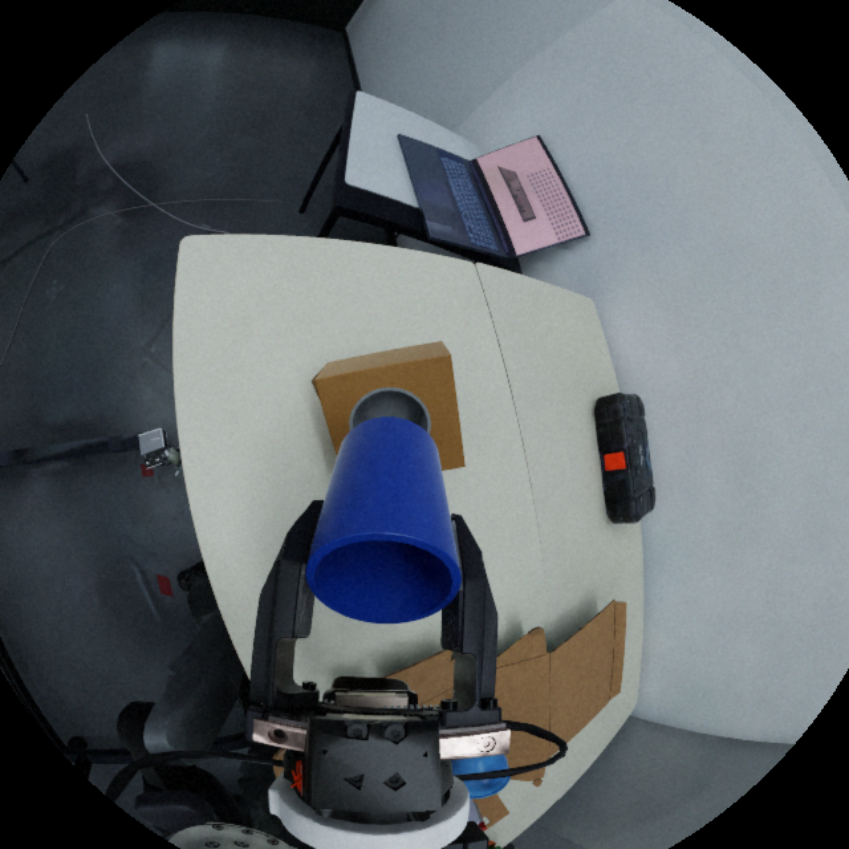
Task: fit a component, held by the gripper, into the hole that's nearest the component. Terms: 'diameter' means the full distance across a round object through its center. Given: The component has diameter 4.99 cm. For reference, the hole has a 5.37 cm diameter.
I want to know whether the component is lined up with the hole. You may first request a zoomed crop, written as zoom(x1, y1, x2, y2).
zoom(270, 270, 630, 630)
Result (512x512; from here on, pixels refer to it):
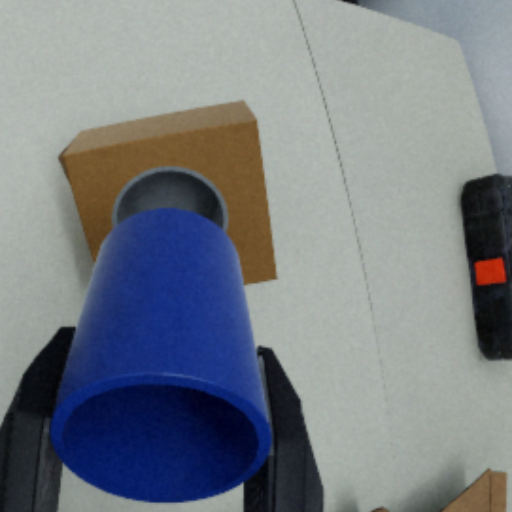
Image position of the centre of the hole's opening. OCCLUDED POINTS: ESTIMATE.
(170, 221)
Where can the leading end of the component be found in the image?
(168, 273)
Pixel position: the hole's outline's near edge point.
(172, 170)
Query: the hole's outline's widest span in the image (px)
107 px
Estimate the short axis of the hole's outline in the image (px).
97 px
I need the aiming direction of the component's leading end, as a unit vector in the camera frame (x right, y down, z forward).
[-0.06, -0.45, 0.89]
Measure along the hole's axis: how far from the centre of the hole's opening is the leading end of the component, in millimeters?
75.1 mm
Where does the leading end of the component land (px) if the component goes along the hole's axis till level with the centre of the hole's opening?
(170, 193)
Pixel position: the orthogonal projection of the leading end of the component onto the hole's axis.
(167, 309)
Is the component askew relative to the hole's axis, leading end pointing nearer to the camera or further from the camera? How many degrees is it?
nearer, 2°
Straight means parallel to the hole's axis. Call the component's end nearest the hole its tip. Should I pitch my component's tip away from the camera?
Yes.
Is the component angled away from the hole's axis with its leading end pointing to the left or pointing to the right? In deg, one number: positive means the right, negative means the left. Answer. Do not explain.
1
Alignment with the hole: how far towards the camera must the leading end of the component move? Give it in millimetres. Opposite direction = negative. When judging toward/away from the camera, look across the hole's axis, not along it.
-15.1
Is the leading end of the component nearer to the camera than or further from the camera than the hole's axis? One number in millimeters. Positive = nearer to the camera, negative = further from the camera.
15.1
